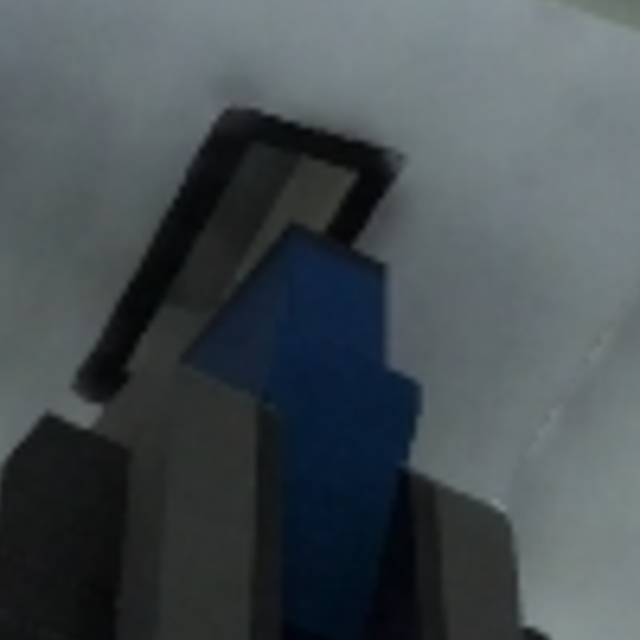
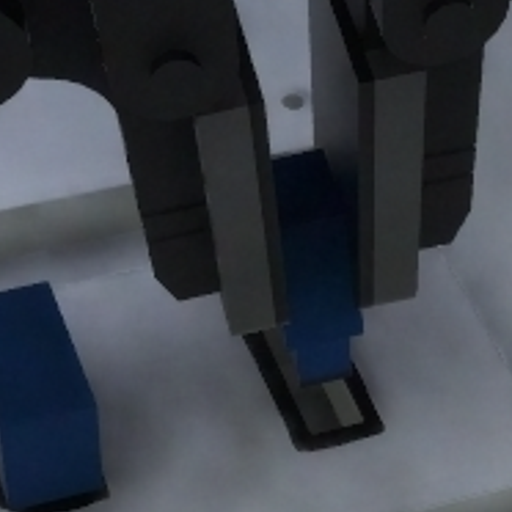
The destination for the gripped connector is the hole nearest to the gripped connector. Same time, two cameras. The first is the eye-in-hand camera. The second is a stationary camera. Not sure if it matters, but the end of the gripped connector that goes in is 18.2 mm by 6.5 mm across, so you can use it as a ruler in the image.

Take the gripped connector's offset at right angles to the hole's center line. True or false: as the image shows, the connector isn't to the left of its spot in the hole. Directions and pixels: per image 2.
False
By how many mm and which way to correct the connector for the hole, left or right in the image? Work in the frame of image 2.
1.1 mm right
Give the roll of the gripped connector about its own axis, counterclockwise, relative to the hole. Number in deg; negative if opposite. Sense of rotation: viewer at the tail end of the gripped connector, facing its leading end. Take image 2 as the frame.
-6
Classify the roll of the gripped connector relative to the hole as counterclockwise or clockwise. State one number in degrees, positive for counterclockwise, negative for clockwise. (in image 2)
-6
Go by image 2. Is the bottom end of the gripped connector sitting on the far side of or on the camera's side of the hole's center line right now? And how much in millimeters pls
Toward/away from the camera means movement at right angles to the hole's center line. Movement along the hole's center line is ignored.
Far side, 1.0 mm
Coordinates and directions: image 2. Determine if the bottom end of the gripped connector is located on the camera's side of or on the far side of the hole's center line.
Far side
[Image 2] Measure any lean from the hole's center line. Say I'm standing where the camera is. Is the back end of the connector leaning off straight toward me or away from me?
Toward
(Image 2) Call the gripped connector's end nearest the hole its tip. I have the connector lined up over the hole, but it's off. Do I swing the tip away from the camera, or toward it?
Toward the camera.
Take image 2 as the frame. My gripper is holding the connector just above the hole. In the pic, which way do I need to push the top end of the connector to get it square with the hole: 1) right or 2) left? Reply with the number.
1
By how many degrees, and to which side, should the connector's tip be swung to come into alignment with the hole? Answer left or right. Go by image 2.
5 degrees, left
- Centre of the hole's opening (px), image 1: (240, 277)
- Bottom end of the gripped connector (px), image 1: (258, 341)
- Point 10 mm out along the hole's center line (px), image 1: (263, 384)
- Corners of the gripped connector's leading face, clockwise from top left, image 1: (292, 219), (388, 265), (225, 455), (132, 413)
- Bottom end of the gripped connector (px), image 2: (307, 323)
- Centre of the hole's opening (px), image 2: (312, 372)
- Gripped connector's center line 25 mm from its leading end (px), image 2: (298, 192)
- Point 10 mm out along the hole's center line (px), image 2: (316, 318)
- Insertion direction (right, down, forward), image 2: [-0.03, 0.59, 0.81]
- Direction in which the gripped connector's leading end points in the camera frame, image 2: [0.07, 0.47, 0.88]
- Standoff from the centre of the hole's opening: 7.8 mm
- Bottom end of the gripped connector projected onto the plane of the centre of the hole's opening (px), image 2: (303, 366)
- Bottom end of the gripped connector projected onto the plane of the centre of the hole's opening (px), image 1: (240, 257)
